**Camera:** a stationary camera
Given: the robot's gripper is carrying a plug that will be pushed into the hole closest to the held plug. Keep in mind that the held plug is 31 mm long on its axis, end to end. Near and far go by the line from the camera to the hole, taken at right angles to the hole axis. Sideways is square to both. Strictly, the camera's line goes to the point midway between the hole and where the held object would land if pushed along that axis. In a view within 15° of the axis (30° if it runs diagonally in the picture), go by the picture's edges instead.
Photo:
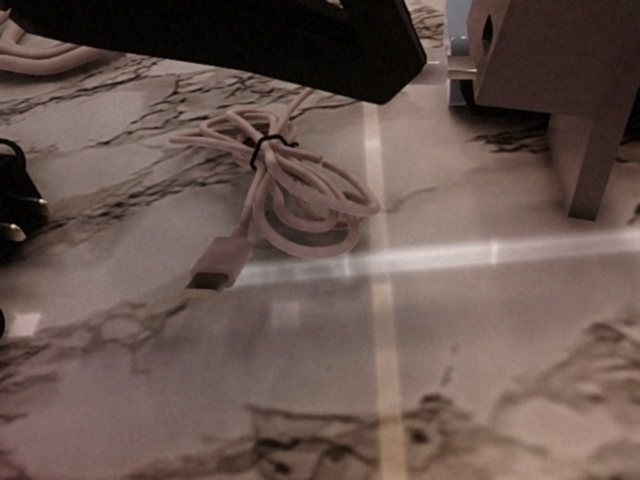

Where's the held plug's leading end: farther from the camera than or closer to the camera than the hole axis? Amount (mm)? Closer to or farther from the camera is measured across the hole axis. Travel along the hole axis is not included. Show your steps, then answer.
Leading end at [474, 67], hole at [487, 35]
Gap along the axis ≈ 1.4 mm
Pushed straight in, it lands at [480, 68]
Its miss has a component of 0.2 px farther from the camera
Scale that way ≈ 0.89 px/mm
Offset = 0.2 / 0.89 = 0.2 mm
So: 0.2 mm farther

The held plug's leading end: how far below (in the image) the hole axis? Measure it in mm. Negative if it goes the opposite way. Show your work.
Leading end at [474, 67], hole at [487, 35]
Gap along the axis ≈ 1.4 mm
Pushed straight in, it lands at [480, 68]
Its miss has a component of 33.3 px down in the image
Scale that way ≈ 4.37 px/mm
Offset = 33.3 / 4.37 = 7.6 mm
So: 7.6
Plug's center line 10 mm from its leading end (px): [434, 66]
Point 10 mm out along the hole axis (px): [446, 30]
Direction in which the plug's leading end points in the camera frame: [1.00, 0.04, -0.07]
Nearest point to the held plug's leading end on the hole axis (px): [481, 34]
